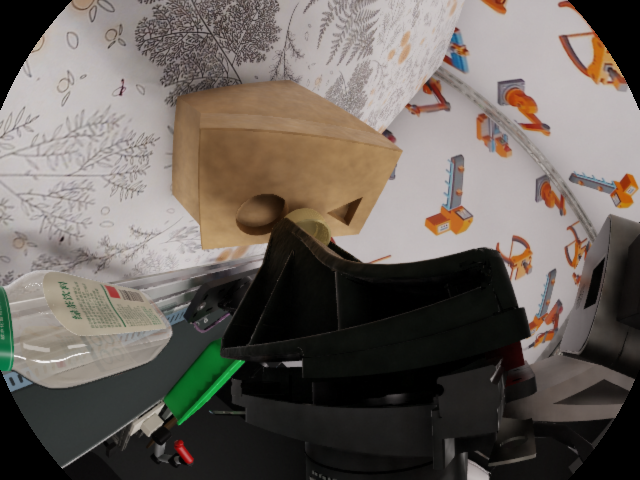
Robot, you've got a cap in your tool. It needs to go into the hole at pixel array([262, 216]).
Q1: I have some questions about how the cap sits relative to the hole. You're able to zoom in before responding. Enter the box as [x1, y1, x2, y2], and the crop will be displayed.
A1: [210, 150, 390, 330]
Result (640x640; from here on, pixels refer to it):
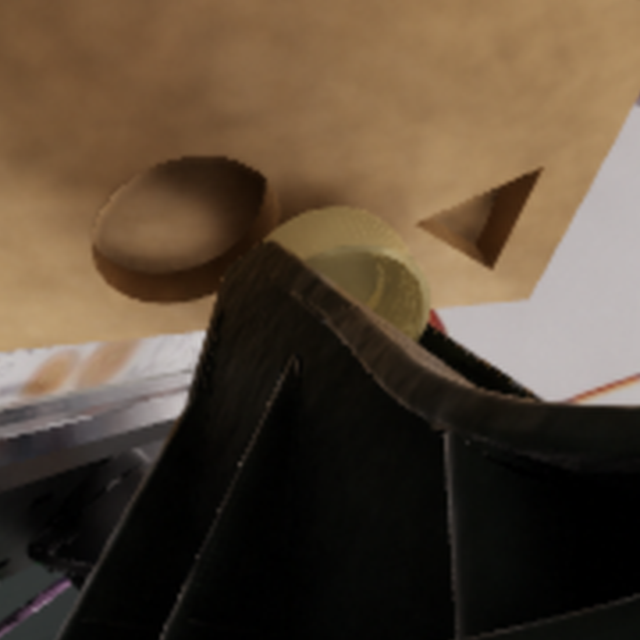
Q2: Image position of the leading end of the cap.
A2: (324, 276)
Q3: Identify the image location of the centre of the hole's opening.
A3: (187, 235)
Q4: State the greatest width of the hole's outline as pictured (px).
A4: 194 px
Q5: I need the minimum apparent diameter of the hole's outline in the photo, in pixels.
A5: 140 px
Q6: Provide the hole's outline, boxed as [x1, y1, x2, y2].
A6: [91, 156, 279, 303]
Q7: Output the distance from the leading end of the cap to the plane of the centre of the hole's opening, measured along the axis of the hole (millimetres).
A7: 4.9 mm
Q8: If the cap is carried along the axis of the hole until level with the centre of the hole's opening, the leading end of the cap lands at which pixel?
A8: (314, 257)
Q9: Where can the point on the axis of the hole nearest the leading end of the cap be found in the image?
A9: (194, 255)
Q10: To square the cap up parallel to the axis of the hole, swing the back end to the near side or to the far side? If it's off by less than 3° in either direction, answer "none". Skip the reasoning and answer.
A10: Far side
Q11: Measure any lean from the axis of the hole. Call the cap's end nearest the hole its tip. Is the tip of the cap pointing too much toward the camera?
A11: No
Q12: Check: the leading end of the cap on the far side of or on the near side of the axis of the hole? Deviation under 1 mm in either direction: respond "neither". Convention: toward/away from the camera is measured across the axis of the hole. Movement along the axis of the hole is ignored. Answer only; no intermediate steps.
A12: Far side
